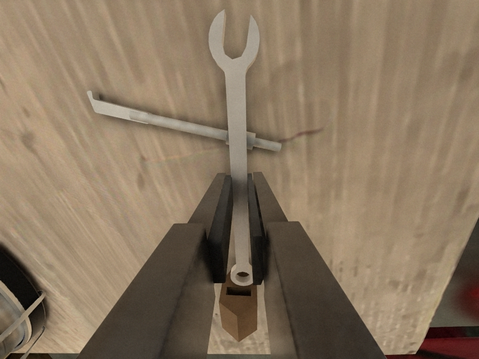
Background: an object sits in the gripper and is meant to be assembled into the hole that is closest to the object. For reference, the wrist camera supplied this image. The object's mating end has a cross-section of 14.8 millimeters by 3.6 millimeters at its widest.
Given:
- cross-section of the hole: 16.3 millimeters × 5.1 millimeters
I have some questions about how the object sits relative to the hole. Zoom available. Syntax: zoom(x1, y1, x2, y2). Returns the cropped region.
zoom(180, 210, 290, 320)
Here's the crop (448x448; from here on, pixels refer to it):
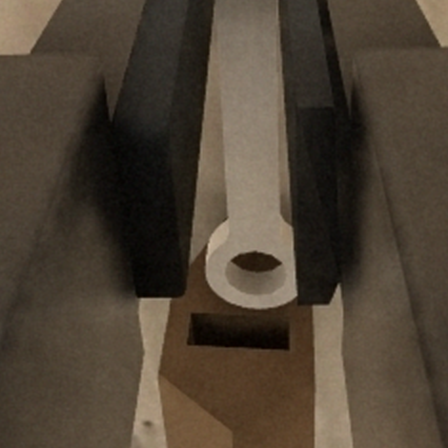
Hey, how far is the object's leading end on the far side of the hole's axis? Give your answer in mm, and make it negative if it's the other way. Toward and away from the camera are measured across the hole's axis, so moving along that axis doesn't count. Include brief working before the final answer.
Leading end at (257, 296), hole at (238, 331)
Gap along the axis ≈ 10.9 mm
Pushed straight in, it lands at (259, 342)
Its miss has a component of 12.6 px to the near side
Scale that way ≈ 6.57 px/mm
Offset = 12.6 / 6.57 = 1.9 mm
=> -1.9
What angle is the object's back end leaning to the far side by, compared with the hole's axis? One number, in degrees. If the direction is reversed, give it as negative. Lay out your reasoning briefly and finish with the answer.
Leading end at (257, 296)
30 mm back along its center line: (250, 143)
If it were straight, that would be at (252, 148)
The difference has a component of 5.1 px to the far side
At about 5.76 px/mm, that's 5.1 / 5.76 = 0.9 mm
Its back end leans asin(0.9 / 30) = 2° that way, so its leading end points to the near side
=> 2
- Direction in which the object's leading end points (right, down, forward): [0.04, 0.93, 0.36]
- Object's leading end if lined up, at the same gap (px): (236, 285)
